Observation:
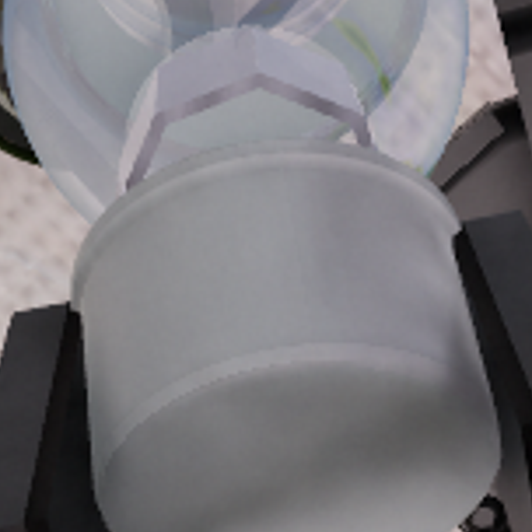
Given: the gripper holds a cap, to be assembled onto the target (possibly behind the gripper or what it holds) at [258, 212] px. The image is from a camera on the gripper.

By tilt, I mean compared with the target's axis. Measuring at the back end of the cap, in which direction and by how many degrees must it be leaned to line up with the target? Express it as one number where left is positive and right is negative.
+2°
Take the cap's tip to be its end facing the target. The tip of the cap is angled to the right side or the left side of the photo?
It is angled to the left side.
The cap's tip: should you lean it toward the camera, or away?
away
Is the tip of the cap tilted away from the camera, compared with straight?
No
